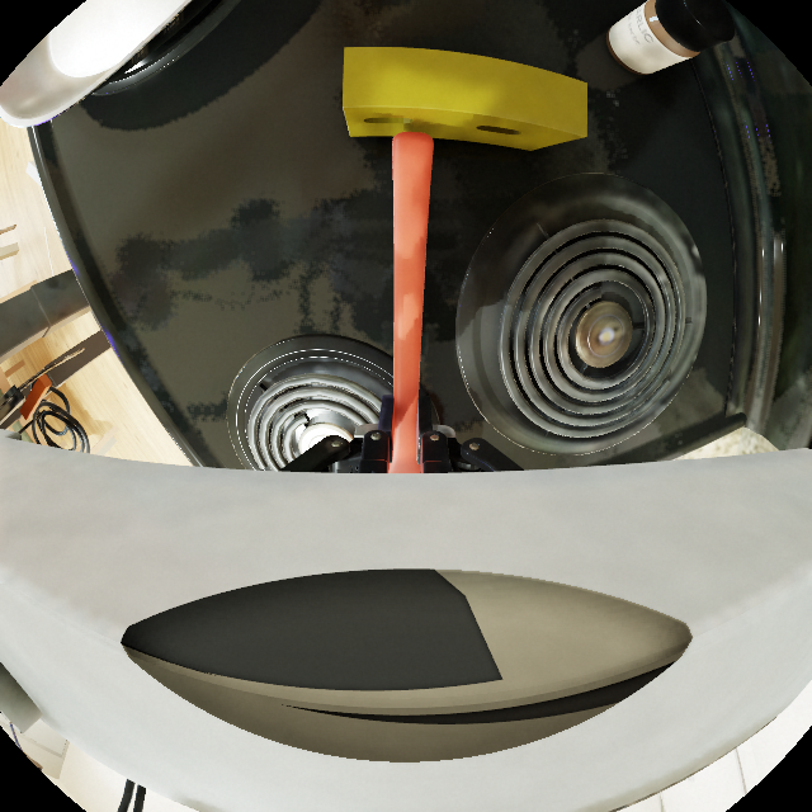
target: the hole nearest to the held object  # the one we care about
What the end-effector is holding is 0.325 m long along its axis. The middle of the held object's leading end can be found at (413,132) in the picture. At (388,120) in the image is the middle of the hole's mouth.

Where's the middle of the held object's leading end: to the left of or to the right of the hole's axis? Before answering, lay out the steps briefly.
Leading end at (413,132), hole at (388,120)
Gap along the axis ≈ 5.6 mm
Pushed straight in, it lands at (413,122)
Its miss has a component of 25.1 px to the right
Scale that way ≈ 2.09 px/mm
Offset = 25.1 / 2.09 = 12.0 mm
Answer: right

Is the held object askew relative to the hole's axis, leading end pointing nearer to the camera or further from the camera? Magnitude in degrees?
3° further

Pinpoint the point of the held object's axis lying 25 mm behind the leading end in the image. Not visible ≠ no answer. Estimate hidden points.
(411,179)

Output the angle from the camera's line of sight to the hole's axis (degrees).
75

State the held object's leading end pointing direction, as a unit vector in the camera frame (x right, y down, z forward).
[0.03, -0.88, -0.47]

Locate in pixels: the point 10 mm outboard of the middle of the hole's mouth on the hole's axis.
(388,139)
